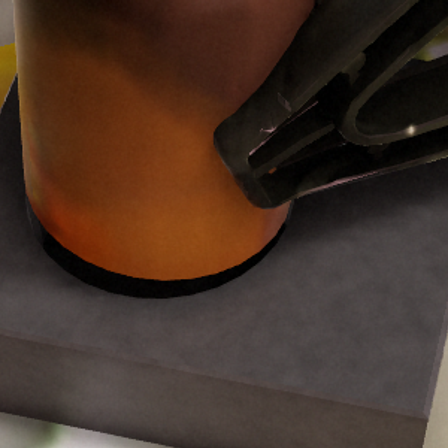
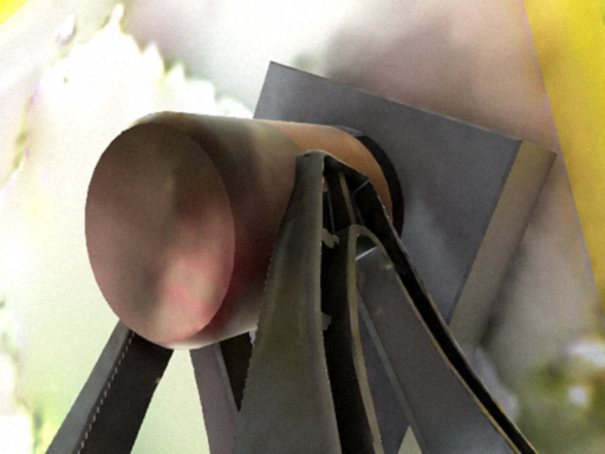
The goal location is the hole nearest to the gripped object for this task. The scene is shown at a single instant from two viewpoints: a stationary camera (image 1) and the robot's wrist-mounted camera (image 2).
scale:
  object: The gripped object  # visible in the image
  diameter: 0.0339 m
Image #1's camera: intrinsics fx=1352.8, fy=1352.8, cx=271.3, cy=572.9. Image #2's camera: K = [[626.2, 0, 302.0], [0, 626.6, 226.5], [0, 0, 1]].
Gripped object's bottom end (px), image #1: (159, 176)
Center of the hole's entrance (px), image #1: (160, 189)
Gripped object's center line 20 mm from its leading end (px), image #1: (166, 48)
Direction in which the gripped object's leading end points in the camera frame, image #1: [-0.11, 0.48, 0.87]
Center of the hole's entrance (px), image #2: (324, 214)
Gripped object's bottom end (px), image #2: (312, 214)
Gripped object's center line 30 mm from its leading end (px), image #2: (200, 227)
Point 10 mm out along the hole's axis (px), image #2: (291, 212)
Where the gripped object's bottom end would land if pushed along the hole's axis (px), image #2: (321, 215)
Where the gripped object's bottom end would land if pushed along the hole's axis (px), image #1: (161, 193)
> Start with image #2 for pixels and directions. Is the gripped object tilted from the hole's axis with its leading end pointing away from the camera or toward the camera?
Away
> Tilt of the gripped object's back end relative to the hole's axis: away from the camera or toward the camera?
Toward
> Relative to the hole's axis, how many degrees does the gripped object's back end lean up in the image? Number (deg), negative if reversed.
-6
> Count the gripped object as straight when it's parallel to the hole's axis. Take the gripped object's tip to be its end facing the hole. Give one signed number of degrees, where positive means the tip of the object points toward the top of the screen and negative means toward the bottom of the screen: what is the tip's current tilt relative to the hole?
6
